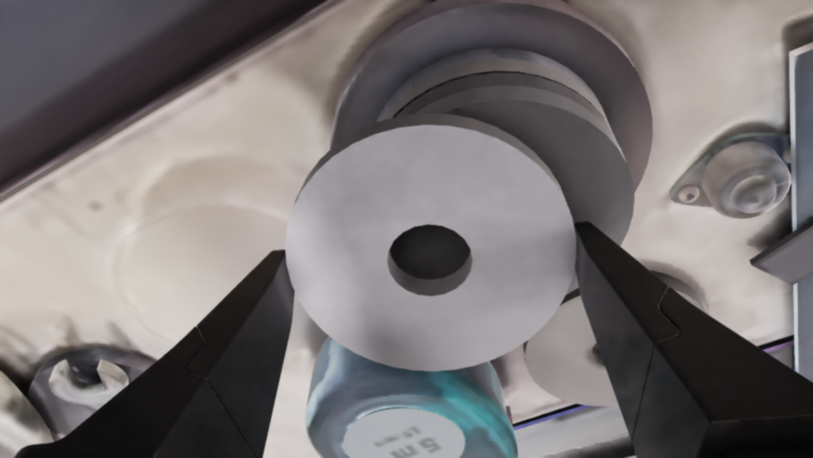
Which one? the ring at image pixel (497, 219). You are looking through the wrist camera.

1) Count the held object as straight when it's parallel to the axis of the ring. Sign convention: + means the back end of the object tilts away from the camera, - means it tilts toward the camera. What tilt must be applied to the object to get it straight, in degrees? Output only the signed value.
+9
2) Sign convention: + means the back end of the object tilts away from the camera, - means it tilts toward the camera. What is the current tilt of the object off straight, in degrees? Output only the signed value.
-9
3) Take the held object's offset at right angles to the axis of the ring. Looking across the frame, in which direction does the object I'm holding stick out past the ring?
To the left.
